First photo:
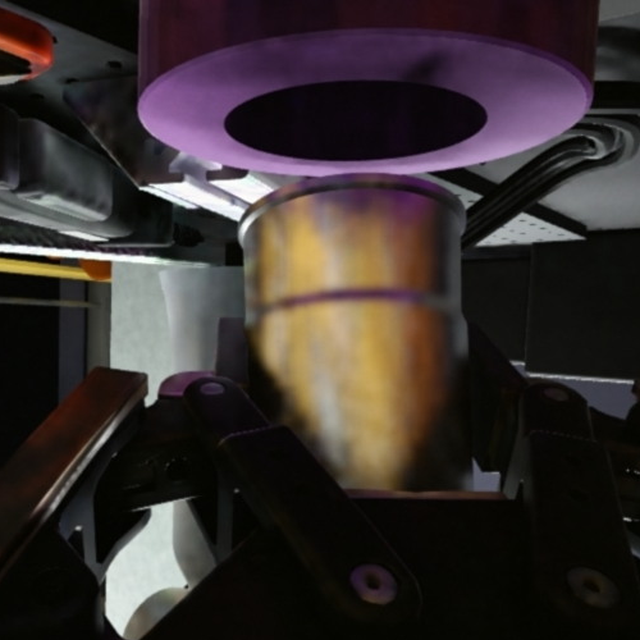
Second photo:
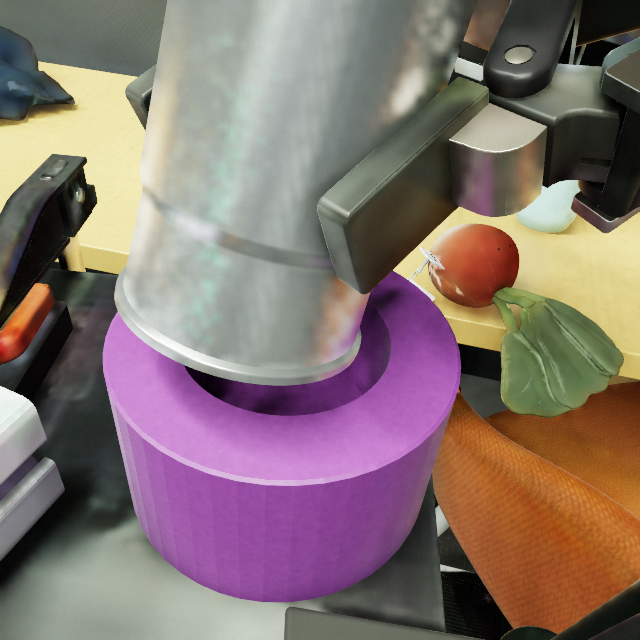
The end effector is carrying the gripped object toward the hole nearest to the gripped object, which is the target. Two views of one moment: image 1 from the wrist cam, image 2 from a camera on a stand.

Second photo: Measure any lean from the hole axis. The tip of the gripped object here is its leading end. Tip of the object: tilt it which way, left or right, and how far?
13° to the right
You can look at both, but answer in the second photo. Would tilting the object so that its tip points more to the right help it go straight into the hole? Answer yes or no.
yes
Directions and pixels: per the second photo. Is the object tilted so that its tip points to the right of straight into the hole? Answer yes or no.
no
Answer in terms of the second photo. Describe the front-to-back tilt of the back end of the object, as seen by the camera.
Leaning away from the camera
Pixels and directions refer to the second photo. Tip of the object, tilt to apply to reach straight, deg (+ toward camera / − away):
-10°
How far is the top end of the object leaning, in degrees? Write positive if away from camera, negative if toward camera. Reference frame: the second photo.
+10°
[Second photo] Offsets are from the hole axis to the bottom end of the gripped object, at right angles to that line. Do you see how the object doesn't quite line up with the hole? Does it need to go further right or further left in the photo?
It needs to go further right.
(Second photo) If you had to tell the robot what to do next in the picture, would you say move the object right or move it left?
I'd say move it right.
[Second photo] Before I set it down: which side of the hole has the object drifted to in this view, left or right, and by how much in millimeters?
Left, 11 millimeters
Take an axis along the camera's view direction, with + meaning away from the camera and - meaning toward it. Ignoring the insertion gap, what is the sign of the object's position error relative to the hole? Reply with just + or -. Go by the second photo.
-
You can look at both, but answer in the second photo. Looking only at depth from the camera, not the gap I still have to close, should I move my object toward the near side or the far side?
Toward the far side.
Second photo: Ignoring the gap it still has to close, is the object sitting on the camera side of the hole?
Yes
